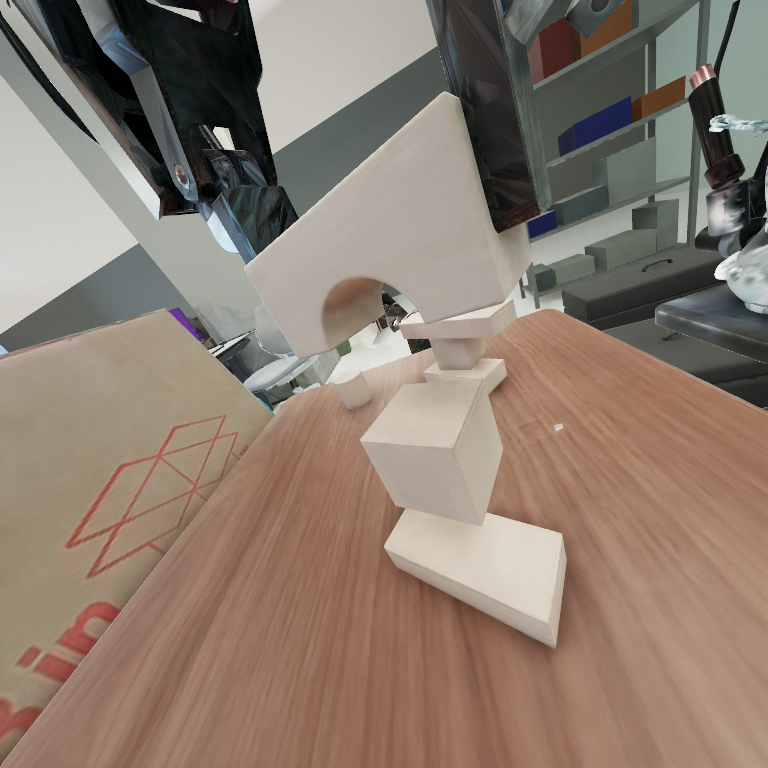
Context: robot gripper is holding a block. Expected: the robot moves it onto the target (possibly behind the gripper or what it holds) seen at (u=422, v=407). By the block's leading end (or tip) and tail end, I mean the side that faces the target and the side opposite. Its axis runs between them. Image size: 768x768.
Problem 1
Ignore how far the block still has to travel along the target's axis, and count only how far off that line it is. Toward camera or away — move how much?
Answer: 3.9 mm toward the camera.

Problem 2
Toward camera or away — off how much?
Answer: 3.9 mm away from the camera.

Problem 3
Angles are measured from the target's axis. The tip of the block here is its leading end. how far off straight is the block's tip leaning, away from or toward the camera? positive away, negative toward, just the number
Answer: -3.0°

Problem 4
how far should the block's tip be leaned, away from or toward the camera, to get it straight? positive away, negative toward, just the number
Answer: +3.0°

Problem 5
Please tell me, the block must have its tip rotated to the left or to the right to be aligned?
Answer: To the left.

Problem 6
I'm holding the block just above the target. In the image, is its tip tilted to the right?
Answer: Yes

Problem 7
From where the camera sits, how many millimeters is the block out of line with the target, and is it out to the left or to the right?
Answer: 3.4 mm, to the right

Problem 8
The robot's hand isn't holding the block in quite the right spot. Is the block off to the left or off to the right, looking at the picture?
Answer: It's off to the right.

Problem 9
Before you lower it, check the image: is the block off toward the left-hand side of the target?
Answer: No
